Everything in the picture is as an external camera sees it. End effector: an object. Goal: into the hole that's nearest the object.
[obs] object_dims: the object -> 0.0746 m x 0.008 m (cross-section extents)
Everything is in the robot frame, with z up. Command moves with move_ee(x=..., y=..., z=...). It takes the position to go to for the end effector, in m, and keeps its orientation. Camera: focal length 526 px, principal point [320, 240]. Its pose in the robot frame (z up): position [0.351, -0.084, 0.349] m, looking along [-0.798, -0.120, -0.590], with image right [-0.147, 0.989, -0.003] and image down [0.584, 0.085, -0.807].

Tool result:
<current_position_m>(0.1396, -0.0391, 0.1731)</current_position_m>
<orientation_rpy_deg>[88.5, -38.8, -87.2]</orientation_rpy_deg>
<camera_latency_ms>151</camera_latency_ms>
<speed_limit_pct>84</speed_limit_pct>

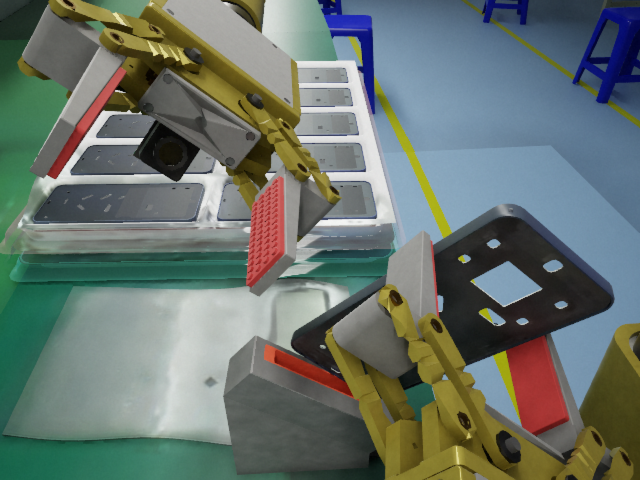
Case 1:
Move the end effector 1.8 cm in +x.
move_ee(x=0.1576, y=-0.0391, z=0.1731)
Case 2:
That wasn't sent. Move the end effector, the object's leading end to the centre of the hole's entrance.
move_ee(x=0.1416, y=-0.0442, z=0.1660)
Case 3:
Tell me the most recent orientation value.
[88.5, -38.8, -87.2]
